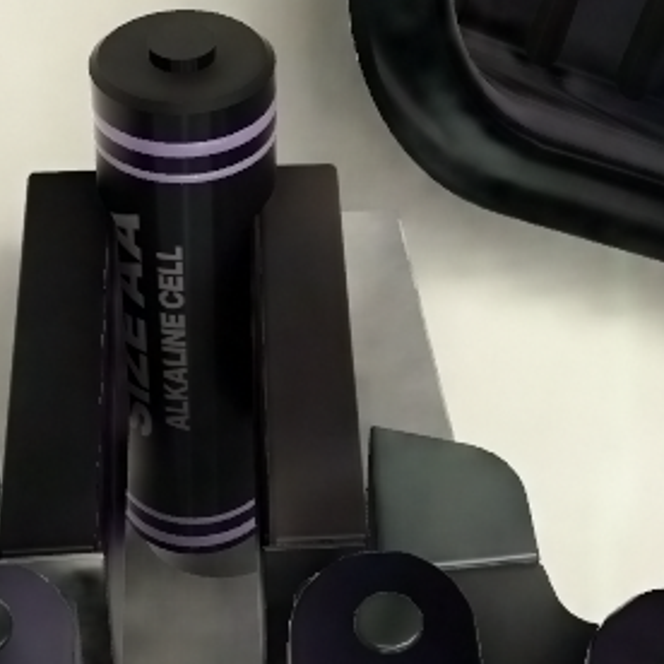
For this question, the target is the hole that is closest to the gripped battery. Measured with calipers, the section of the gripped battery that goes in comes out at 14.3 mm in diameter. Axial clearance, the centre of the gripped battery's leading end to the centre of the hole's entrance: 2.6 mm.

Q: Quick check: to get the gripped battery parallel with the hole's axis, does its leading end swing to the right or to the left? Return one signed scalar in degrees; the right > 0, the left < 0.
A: -0.4

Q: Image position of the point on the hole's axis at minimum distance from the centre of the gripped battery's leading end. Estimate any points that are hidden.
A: [224, 497]

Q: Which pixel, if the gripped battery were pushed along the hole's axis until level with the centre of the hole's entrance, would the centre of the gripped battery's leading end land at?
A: [200, 519]

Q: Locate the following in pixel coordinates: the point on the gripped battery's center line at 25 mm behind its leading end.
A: [191, 294]

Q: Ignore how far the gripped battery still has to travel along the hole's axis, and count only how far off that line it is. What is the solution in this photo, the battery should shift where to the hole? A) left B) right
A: B

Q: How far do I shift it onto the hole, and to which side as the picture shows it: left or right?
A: 2.2 mm to the right

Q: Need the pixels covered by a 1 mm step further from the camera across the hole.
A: 7.5

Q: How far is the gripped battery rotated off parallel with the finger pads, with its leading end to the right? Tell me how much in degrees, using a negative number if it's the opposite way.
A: 0.0

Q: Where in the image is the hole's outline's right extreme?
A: [305, 514]

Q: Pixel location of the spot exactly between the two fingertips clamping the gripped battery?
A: [189, 260]

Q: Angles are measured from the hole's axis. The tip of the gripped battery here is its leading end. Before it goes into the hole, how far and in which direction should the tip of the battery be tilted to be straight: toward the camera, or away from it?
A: 5.7° toward the camera

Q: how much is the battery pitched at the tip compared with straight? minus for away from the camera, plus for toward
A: -5.7°

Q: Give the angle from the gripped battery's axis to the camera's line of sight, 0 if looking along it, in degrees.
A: 42.1

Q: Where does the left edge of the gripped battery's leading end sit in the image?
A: [122, 502]

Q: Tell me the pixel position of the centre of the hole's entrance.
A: [224, 518]

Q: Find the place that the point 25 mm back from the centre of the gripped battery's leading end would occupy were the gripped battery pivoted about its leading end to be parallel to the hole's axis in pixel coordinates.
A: [193, 276]

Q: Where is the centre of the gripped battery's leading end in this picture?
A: [200, 498]
